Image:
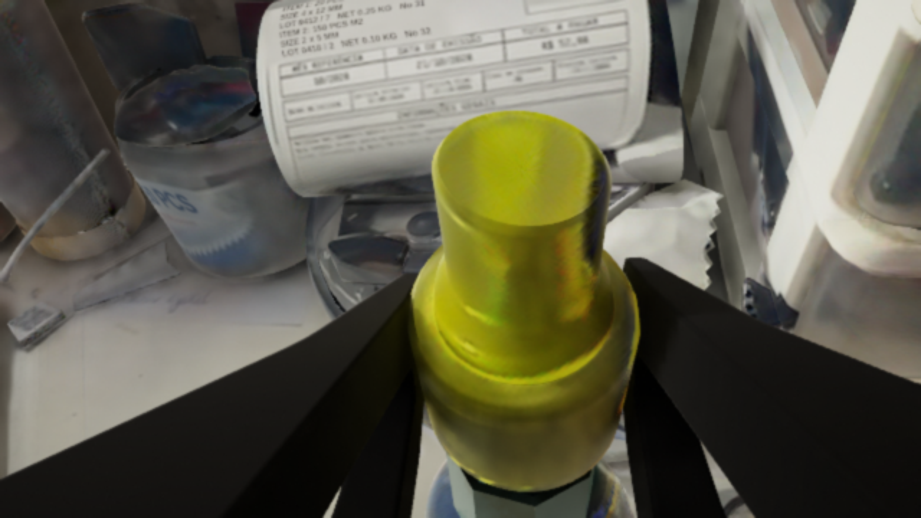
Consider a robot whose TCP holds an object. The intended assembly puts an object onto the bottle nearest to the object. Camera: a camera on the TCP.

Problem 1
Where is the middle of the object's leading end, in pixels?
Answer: [522, 397]
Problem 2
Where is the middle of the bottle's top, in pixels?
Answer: [523, 431]
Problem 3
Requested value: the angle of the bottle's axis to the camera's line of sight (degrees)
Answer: 30
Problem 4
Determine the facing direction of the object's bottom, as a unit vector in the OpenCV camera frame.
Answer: [0.07, 0.59, 0.80]
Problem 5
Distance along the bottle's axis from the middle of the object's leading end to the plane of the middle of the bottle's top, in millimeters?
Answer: 6 mm
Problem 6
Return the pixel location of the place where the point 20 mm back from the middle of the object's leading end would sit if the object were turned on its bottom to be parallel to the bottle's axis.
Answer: [522, 310]
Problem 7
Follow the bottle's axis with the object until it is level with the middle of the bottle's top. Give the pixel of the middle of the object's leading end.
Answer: [522, 418]
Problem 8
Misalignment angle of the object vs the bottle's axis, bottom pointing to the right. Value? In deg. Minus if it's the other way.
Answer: 0
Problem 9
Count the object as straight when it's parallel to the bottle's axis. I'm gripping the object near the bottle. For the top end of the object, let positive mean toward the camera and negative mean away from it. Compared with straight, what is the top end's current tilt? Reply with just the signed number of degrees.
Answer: 7
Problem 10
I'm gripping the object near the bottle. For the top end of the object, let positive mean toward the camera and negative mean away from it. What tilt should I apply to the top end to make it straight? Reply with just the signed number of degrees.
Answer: -7
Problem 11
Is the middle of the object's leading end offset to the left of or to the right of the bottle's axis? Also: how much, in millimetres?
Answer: 0 mm
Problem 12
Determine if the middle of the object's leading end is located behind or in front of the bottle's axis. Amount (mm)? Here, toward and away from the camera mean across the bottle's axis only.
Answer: 2 mm behind
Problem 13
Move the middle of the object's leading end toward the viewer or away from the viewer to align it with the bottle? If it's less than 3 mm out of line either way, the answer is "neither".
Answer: neither
